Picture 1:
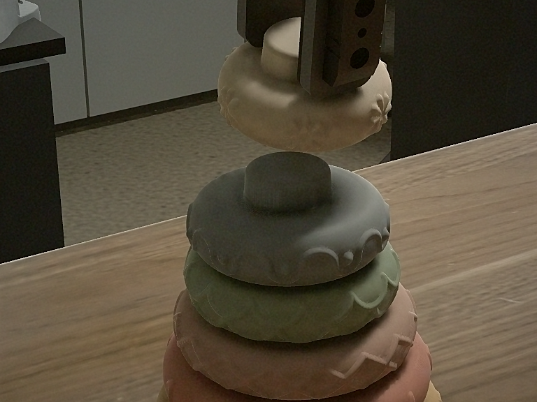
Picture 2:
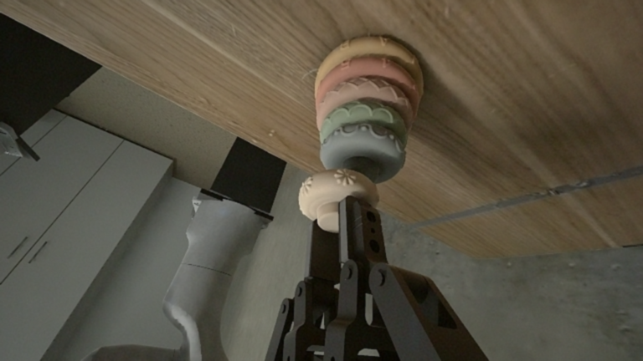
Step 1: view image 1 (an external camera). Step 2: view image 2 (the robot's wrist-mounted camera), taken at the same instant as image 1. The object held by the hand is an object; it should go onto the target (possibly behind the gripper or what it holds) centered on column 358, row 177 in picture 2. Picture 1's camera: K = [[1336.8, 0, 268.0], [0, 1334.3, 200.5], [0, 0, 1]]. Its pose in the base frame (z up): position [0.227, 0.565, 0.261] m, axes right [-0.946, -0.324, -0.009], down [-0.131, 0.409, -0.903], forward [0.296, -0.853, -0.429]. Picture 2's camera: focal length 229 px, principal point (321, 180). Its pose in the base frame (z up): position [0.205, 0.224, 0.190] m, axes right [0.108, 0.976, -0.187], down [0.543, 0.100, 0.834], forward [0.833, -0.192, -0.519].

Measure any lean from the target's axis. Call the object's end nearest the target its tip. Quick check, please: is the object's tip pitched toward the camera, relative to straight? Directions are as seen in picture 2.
No
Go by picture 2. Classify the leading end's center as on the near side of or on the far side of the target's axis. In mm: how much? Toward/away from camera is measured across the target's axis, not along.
far side, 1 mm
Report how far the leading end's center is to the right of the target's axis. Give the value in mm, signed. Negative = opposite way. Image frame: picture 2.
-13
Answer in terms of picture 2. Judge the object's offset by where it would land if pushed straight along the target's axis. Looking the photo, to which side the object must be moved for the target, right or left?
Right
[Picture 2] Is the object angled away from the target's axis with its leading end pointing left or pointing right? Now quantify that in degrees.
left, 8.6°
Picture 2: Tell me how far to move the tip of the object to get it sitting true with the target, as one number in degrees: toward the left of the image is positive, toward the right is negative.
-8.6°
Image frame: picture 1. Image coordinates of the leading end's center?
(303, 113)
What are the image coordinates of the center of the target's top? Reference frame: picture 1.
(287, 166)
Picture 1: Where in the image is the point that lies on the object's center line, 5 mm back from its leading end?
(304, 99)
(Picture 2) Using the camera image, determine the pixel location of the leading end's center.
(337, 189)
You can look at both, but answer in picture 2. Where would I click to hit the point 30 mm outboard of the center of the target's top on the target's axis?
(354, 216)
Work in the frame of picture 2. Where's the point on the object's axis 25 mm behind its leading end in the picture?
(338, 222)
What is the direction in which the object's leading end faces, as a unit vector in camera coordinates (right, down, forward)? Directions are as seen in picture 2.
[0.04, -0.78, 0.62]
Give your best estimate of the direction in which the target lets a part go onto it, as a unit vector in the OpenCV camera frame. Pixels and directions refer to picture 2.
[0.19, -0.83, 0.52]
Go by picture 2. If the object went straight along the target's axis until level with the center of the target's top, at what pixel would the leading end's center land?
(340, 175)
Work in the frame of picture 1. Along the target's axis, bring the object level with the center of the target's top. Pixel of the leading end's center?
(303, 150)
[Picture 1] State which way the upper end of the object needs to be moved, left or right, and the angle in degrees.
Left, 2.7 degrees
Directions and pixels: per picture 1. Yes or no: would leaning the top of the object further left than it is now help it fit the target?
yes
